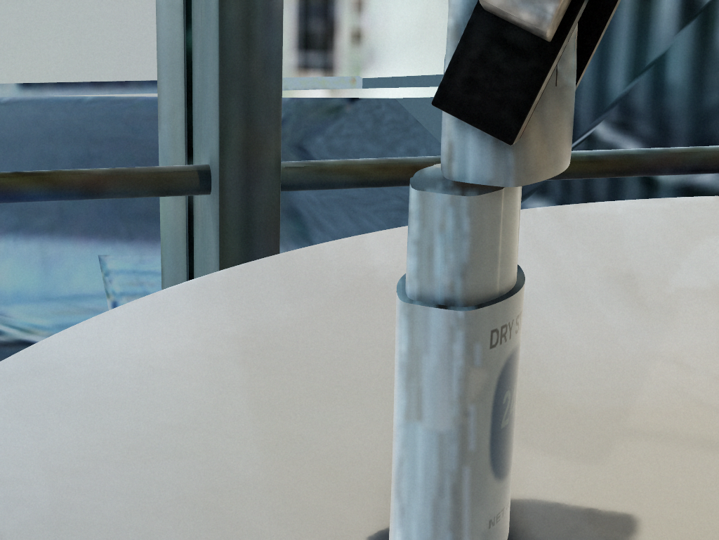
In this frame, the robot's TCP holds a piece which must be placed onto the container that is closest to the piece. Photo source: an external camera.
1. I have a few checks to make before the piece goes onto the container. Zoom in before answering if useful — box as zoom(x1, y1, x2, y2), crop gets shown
zoom(300, 30, 630, 360)
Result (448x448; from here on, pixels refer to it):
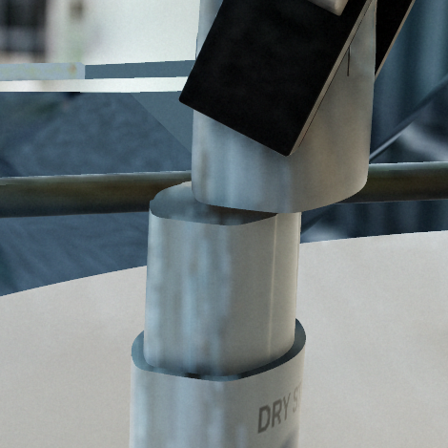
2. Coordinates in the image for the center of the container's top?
[227, 197]
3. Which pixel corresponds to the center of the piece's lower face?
[280, 181]
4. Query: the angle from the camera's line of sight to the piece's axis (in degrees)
76°
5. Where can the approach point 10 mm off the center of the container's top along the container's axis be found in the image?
[230, 143]
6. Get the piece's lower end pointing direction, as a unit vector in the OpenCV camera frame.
[-0.02, 0.95, 0.32]
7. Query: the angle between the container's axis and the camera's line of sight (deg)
77°
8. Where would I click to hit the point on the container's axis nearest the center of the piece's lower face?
[227, 185]
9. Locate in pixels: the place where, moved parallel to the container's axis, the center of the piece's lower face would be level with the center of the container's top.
[279, 193]
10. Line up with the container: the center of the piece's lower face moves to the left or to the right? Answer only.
Left
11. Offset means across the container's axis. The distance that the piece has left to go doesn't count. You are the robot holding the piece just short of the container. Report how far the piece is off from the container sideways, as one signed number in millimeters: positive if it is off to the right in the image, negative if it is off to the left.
+9 mm
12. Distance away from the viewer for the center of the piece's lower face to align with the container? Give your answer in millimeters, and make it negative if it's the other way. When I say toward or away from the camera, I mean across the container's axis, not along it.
-6
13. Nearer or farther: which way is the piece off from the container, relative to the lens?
Farther
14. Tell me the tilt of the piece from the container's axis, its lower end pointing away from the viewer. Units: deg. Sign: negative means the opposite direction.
1
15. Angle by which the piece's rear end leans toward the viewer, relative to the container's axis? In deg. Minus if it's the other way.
1
